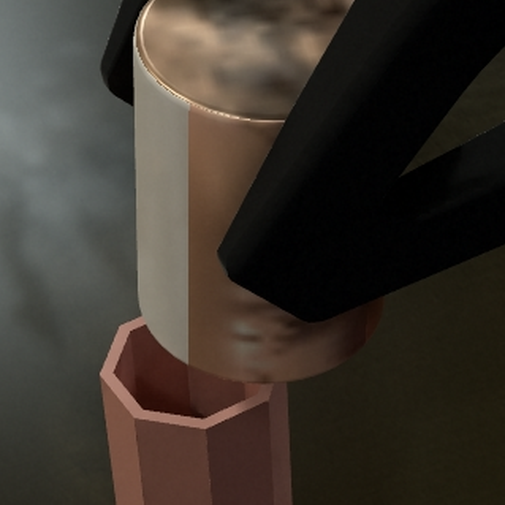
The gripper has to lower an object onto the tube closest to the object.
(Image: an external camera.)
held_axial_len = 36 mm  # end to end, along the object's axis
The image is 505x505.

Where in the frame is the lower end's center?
[260, 297]
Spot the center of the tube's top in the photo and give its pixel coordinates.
[191, 361]
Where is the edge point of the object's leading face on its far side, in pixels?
[253, 214]
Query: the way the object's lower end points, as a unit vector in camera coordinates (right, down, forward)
[0.06, 0.70, 0.71]
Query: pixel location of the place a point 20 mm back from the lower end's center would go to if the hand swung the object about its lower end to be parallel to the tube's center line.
[252, 152]
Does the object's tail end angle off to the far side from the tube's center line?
no
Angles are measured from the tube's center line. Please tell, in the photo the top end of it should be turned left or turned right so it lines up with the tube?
left
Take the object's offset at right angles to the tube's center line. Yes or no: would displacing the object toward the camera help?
No
